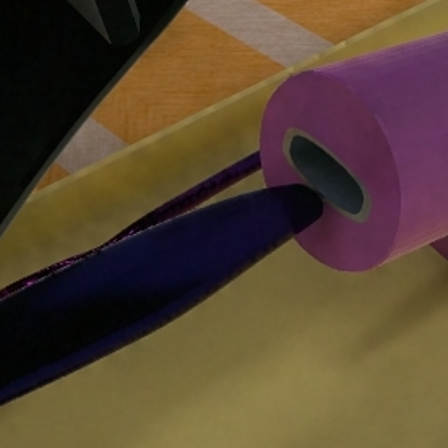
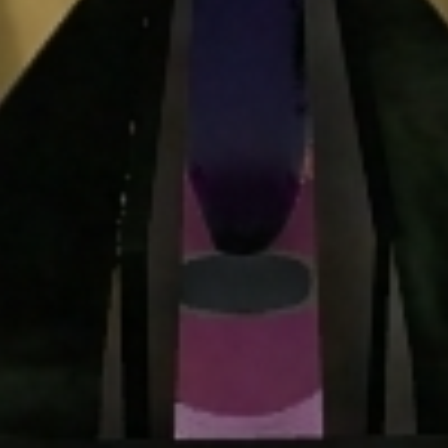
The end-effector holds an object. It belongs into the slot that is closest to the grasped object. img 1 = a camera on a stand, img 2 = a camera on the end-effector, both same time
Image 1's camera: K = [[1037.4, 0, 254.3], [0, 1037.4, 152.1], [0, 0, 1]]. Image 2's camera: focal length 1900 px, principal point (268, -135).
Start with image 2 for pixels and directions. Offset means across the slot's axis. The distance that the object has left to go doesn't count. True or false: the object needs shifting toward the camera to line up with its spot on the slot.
True
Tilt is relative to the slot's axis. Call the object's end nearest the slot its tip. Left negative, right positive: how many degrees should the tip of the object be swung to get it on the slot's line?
3°
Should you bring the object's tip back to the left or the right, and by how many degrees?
The right, 3°
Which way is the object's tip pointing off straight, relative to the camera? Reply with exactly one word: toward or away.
toward
